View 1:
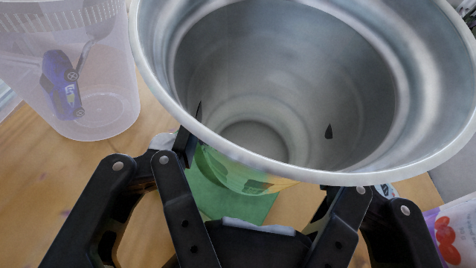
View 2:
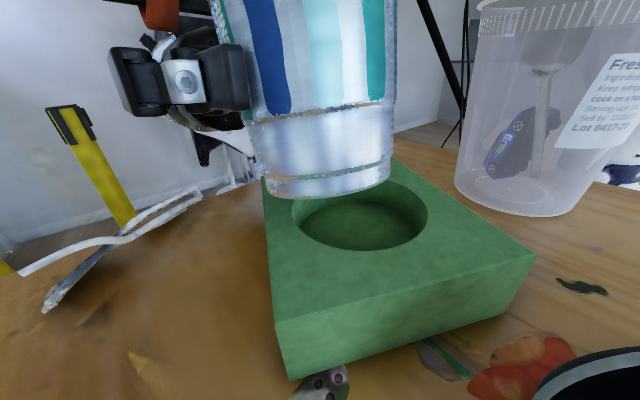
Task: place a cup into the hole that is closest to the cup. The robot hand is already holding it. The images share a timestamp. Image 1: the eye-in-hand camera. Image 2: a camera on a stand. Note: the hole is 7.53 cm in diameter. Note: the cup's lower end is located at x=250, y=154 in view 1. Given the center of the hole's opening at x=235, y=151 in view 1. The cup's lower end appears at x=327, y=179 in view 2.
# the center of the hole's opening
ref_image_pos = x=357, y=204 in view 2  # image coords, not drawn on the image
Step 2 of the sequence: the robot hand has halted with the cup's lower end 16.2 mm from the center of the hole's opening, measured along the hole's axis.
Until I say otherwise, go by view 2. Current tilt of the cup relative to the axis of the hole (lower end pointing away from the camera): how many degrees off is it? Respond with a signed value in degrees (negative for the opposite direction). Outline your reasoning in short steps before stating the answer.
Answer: If it were straight, the cup would be seen about 63° from end-on
It's seen about 76° from end-on
Its tail end leans 76 - 63 = 13° away from the camera, so its lower end points toward the camera
Answer: -13

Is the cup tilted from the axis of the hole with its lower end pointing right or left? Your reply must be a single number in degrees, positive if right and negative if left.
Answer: 7
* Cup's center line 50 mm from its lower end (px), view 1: x=261, y=128
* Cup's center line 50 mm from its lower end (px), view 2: x=313, y=79
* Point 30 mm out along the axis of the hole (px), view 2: x=358, y=155
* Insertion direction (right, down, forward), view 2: [0.05, 0.85, 0.52]
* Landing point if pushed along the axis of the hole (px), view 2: x=328, y=204
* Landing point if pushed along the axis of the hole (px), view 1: x=245, y=164
